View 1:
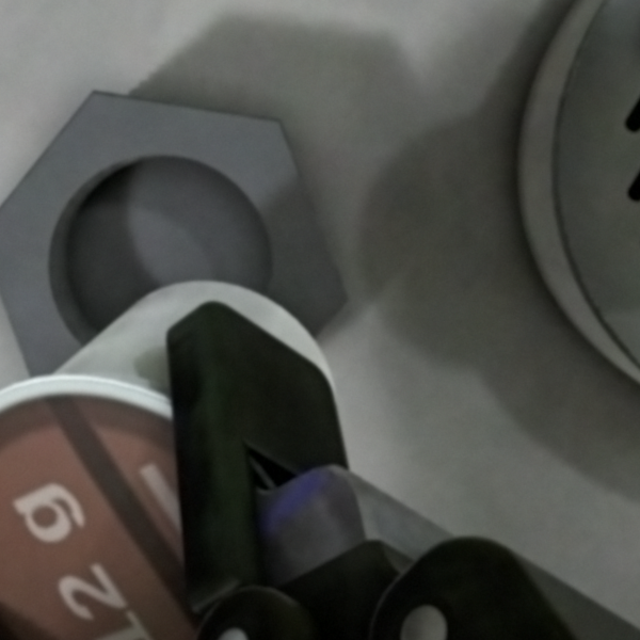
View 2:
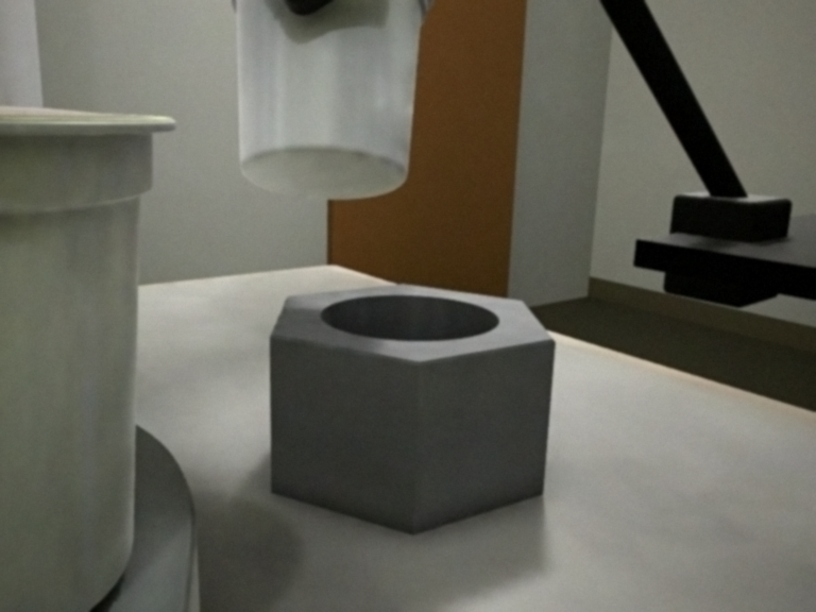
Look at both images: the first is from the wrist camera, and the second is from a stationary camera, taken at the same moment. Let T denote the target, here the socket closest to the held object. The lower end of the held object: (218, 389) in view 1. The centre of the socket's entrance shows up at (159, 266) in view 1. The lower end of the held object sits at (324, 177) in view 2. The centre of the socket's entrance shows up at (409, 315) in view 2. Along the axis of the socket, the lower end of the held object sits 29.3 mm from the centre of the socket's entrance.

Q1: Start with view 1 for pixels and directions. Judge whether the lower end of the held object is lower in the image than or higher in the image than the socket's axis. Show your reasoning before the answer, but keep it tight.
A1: Leading end at (218, 389), socket at (159, 266)
Gap along the axis ≈ 29.3 mm
Pushed straight in, it lands at (225, 360)
Its miss has a component of 92.5 px toward the bottom of the picture
Scale that way ≈ 5.68 px/mm
Offset = 92.5 / 5.68 = 16.3 mm
=> lower
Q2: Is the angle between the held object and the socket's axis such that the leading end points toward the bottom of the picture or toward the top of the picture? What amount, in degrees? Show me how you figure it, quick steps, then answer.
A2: Leading end at (218, 389)
30 mm back along its center line: (151, 494)
If it were straight, that would be at (208, 432)
The difference has a component of 68.8 px toward the bottom of the picture
At about 7.83 px/mm, that's 68.8 / 7.83 = 8.8 mm
Its rear end leans asin(8.8 / 30) = 17° that way, so its leading end points toward the top of the picture
=> 17 deg up
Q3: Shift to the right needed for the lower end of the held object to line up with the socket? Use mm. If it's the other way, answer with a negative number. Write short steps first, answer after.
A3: Leading end at (218, 389), socket at (159, 266)
Gap along the axis ≈ 29.3 mm
Pushed straight in, it lands at (225, 360)
Its miss has a component of 66.5 px to the right
Scale that way ≈ 5.7 px/mm
Offset = 66.5 / 5.7 = 11.7 mm
=> -11.7
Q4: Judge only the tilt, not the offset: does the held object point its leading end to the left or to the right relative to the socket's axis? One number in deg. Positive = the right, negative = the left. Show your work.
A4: Leading end at (218, 389)
30 mm back along its center line: (151, 494)
If it were straight, that would be at (208, 432)
The difference has a component of 57.7 px to the left
At about 7.87 px/mm, that's 57.7 / 7.87 = 7.3 mm
Its rear end leans asin(7.3 / 30) = 14° that way, so its leading end points to the right
=> 14
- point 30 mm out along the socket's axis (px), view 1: (140, 281)
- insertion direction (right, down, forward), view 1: [0.13, -0.02, 0.99]
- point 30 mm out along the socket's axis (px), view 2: (414, 179)
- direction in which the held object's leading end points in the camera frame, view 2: [-0.02, 0.99, -0.15]
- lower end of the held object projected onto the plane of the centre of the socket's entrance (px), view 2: (323, 308)
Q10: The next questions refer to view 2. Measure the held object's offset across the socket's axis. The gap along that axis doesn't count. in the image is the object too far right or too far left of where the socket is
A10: too far left
